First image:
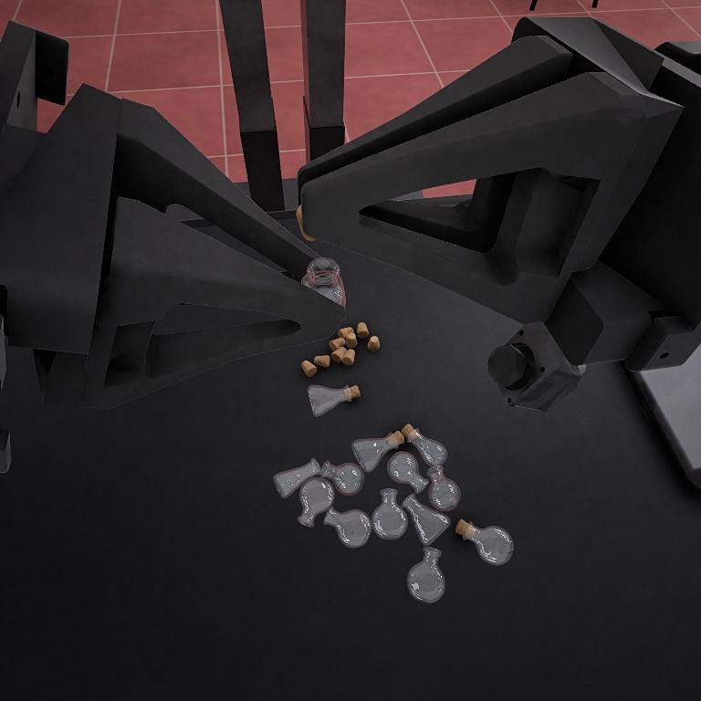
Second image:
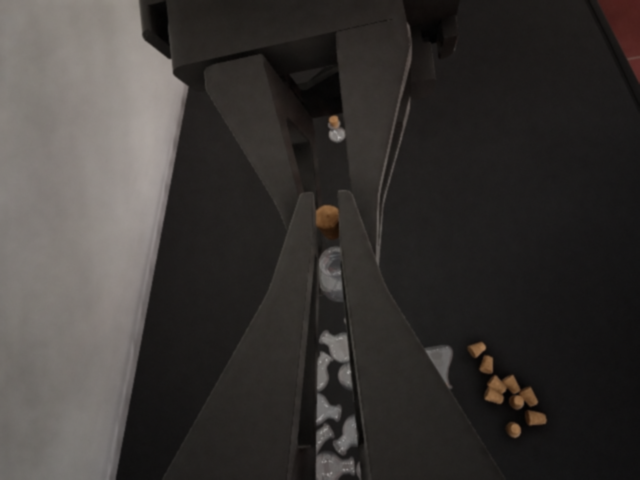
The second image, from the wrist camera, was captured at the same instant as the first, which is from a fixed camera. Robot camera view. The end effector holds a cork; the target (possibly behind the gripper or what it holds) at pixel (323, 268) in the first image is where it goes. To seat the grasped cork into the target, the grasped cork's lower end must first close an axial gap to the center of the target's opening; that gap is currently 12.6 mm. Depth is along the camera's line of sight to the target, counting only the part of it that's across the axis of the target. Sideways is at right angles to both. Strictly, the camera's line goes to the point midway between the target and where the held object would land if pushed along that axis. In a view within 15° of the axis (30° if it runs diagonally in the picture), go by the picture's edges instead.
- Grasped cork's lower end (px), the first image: [311, 235]
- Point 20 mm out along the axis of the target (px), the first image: [322, 221]
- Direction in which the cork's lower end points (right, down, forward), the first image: [-0.03, 0.53, 0.85]
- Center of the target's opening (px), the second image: [334, 260]
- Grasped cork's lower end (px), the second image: [333, 232]
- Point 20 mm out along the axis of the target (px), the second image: [319, 231]
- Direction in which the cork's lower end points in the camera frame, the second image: [0.23, 0.45, 0.86]
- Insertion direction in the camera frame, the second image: [0.23, 0.45, 0.86]
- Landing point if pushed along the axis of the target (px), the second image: [341, 251]
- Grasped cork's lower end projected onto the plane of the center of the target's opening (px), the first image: [312, 264]
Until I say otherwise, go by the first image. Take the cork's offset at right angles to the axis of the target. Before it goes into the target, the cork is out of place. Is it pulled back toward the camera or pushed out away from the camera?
Pushed out
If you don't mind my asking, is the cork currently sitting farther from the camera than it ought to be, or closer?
farther
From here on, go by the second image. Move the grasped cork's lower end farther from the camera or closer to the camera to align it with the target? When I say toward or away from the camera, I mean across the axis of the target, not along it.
Closer
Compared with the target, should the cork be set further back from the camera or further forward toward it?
Further forward
